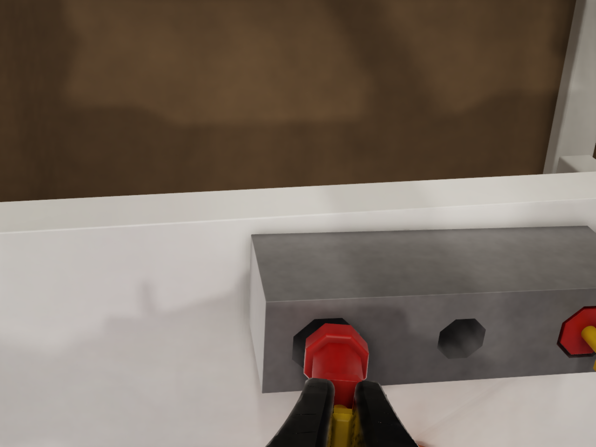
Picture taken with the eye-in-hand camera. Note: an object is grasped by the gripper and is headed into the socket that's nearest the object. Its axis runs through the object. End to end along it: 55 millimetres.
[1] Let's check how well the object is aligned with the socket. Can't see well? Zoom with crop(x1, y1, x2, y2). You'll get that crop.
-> crop(230, 237, 440, 447)
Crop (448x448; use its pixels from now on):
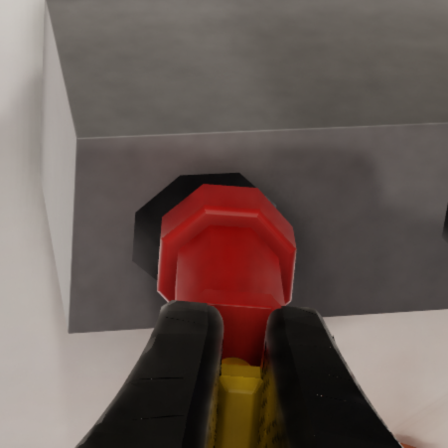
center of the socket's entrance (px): (204, 233)
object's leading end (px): (224, 244)
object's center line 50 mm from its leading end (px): (234, 420)
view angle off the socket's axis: 39 degrees
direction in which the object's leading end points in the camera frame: [0.03, -0.22, 0.97]
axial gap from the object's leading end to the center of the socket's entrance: 6 mm
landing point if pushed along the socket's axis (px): (216, 219)
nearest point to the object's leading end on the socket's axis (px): (212, 258)

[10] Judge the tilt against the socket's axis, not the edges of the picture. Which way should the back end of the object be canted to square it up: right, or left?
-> It should be canted right.

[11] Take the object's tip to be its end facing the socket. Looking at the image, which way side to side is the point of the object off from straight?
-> Right

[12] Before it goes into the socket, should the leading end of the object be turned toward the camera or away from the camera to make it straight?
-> toward

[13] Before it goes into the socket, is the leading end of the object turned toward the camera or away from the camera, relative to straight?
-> away

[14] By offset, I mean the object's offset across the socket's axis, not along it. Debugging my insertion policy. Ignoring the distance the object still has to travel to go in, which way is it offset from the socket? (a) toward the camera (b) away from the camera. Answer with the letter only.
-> a

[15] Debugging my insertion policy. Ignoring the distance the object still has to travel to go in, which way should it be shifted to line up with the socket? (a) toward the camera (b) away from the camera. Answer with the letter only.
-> b
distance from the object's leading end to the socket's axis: 3 mm
